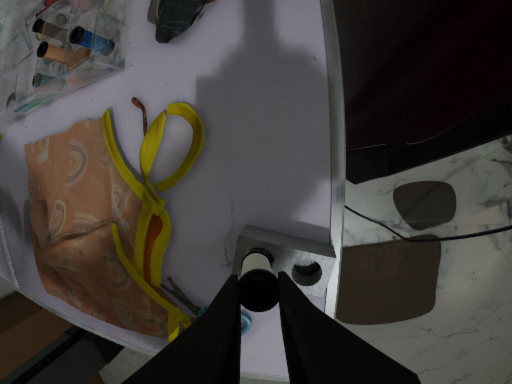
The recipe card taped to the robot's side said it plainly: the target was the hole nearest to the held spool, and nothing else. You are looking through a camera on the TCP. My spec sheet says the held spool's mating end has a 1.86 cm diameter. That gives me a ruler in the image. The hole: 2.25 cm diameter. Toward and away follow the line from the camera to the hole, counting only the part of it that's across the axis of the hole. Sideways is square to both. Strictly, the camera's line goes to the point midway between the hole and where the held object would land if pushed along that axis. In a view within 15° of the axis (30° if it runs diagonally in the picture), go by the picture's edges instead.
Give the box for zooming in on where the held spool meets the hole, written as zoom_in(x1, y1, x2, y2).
zoom_in(160, 170, 320, 330)
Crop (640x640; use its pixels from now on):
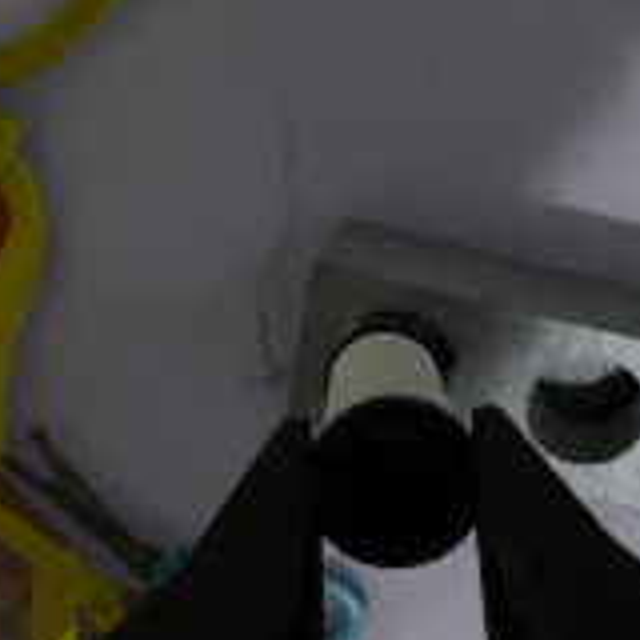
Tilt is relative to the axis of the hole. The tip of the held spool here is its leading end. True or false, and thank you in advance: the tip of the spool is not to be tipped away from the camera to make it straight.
True
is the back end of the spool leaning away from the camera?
no
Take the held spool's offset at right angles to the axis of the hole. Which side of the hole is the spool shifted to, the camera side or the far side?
The camera side, 10.9 mm.
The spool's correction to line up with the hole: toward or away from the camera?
Away
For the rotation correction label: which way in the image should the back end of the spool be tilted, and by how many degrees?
Left, 5°
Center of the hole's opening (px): (396, 366)
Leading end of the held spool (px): (384, 378)
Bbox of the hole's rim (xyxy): [336, 310, 457, 419]
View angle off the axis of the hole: 26 deg
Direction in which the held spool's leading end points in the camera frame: [0.01, 0.07, 1.00]
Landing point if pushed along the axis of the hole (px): (414, 315)
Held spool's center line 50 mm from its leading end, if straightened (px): (295, 559)
